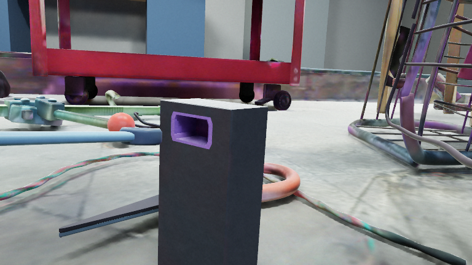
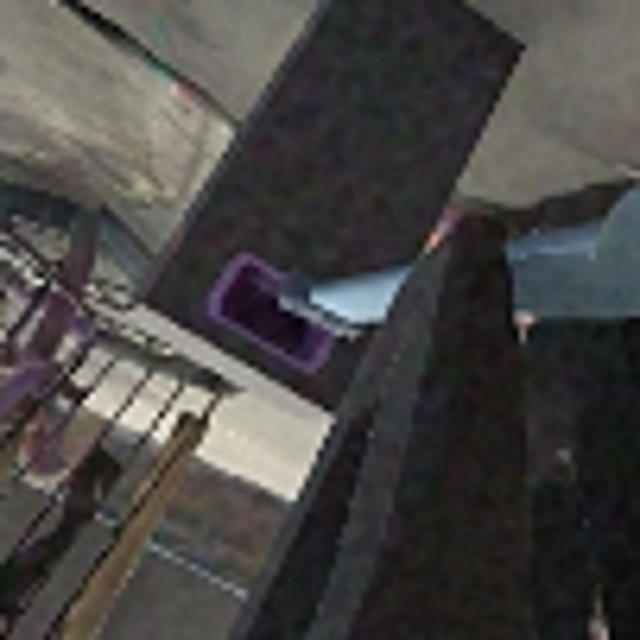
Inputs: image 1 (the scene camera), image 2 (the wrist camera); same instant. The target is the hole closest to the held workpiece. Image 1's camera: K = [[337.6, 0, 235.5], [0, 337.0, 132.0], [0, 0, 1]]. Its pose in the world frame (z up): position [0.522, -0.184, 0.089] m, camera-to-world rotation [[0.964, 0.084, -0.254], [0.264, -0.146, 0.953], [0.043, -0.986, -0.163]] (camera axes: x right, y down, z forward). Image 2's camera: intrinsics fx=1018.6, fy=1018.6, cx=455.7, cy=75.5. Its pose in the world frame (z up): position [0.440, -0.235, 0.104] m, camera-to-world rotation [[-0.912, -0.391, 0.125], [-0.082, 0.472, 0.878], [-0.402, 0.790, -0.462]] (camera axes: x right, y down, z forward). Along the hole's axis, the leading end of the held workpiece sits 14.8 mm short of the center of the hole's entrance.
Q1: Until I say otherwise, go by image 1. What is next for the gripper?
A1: Tilt the held workpiece's rear end 5.2° toward the bottom of the picture and 4.3° away from the viewer, pivoting on its leading end. Roll it 4.5° clockwise, as seen from its rear end. Shift the held workpiece 2 mm toward the viewer. Then push it straight in.
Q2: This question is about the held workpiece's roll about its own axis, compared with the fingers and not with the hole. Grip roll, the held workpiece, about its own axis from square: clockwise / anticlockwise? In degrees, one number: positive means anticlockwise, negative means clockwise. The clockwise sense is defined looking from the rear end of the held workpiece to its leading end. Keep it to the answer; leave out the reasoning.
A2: -6.5
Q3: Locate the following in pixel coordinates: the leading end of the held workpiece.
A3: (156, 135)
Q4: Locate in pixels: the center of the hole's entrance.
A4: (190, 129)
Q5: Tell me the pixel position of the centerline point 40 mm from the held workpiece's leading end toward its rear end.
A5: (36, 137)
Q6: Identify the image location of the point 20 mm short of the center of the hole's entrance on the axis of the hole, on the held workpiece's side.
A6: (147, 135)
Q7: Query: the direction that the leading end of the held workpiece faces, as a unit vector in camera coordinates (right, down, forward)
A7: [0.57, -0.01, 0.82]
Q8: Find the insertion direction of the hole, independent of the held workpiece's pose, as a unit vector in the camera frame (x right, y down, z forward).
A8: [0.62, -0.10, 0.78]
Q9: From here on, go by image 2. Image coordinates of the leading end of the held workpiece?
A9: (316, 304)
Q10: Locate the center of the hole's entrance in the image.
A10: (277, 312)
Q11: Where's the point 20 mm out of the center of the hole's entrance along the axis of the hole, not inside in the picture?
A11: (314, 301)
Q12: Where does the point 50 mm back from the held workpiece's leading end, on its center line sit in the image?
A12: (414, 294)
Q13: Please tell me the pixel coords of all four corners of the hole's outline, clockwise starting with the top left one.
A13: (245, 259), (336, 314), (309, 366), (214, 311)
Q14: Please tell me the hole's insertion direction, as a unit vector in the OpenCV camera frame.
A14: [-0.43, 0.28, 0.86]
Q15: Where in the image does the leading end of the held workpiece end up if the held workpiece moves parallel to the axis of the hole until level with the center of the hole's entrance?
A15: (288, 312)
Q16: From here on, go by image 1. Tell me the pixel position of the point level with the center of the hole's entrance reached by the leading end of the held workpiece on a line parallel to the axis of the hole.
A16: (187, 131)
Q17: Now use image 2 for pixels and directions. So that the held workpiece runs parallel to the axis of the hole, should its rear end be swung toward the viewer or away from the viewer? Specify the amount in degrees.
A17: Away, 6.4°
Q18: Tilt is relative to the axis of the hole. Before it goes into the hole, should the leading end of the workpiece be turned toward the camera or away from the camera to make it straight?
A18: toward
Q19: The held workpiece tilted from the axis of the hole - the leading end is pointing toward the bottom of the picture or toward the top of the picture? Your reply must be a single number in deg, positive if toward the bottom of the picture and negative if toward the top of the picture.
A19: -2.2
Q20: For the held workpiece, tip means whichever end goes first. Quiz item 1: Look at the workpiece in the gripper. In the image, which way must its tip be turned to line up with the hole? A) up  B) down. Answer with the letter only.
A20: B
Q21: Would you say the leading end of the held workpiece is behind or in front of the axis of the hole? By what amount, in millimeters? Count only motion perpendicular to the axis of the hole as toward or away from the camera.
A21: Behind, 2 mm
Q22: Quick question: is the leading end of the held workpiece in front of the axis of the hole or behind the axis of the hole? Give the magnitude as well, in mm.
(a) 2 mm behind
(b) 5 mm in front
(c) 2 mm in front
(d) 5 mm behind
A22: a
